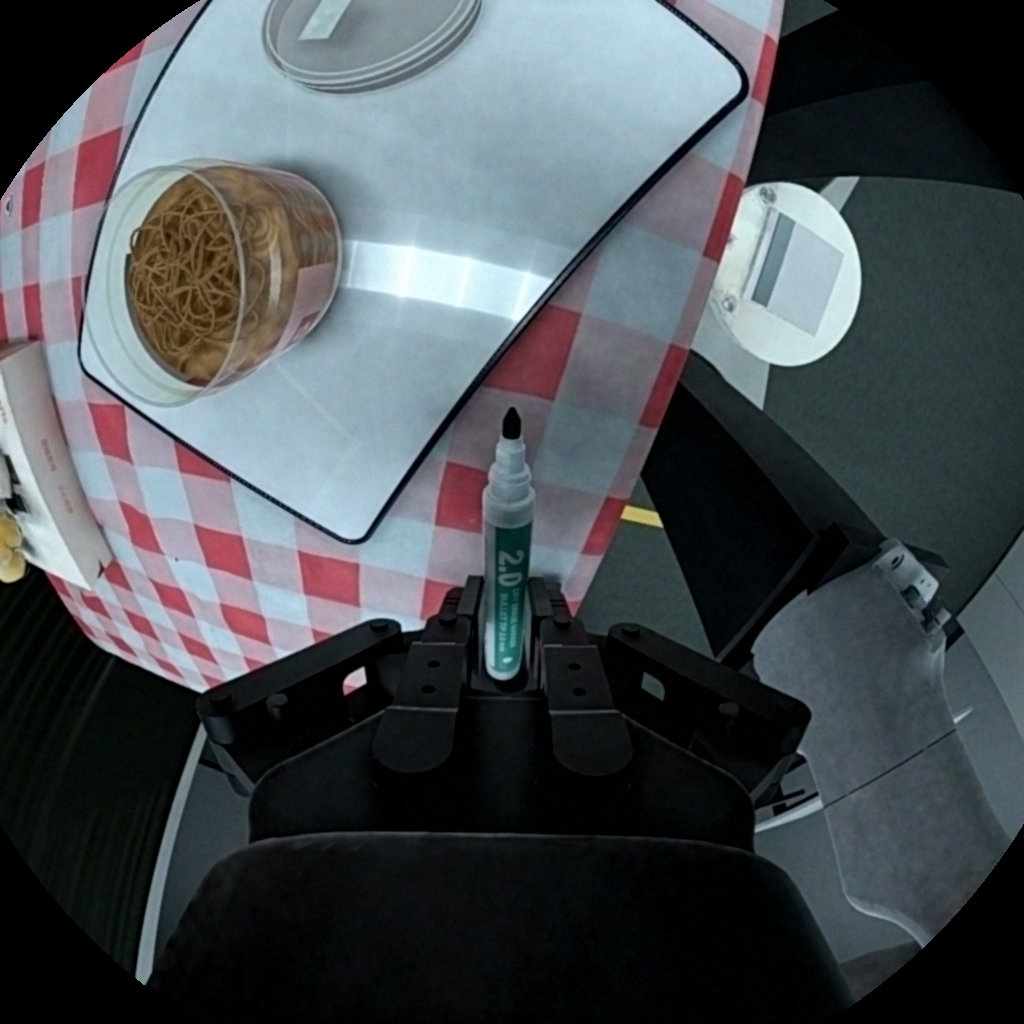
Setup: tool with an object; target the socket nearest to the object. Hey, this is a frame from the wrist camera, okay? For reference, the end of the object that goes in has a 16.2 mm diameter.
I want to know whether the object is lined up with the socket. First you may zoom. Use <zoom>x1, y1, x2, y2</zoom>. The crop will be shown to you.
<zoom>450, 570, 590, 710</zoom>
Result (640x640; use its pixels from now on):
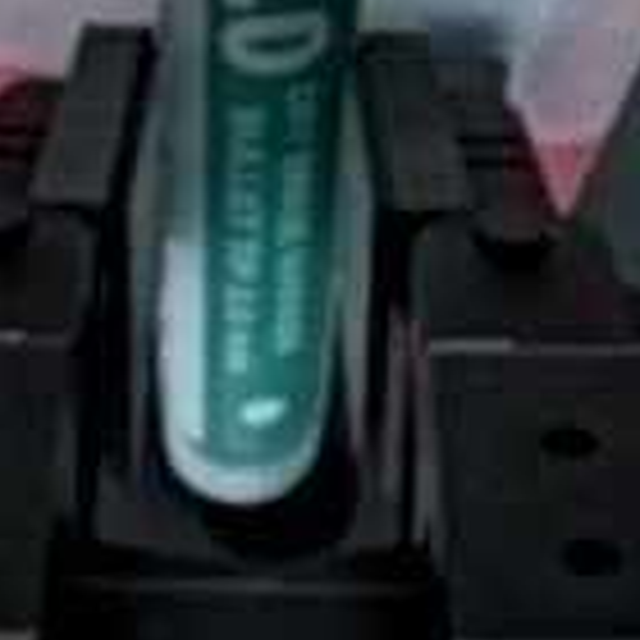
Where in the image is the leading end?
x=241, y=445
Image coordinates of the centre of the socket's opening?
x=277, y=488
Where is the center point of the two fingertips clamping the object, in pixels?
x=253, y=170
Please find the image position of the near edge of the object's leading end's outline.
x=237, y=507
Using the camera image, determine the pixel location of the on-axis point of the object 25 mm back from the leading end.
x=246, y=306
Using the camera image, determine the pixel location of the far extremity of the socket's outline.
x=280, y=420
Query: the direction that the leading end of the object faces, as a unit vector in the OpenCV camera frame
[-0.03, 0.80, 0.60]
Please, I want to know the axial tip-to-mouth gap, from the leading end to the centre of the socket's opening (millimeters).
2.4
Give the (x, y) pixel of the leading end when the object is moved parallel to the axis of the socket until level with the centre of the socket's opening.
x=241, y=456
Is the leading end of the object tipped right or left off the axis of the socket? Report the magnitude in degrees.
0°
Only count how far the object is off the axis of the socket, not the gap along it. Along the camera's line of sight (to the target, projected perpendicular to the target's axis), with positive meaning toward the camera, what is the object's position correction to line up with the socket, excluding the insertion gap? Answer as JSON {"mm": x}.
{"mm": 3.7}
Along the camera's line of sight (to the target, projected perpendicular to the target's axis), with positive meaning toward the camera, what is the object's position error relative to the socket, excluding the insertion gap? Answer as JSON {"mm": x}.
{"mm": -3.7}
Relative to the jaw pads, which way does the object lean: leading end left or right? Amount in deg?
1° left
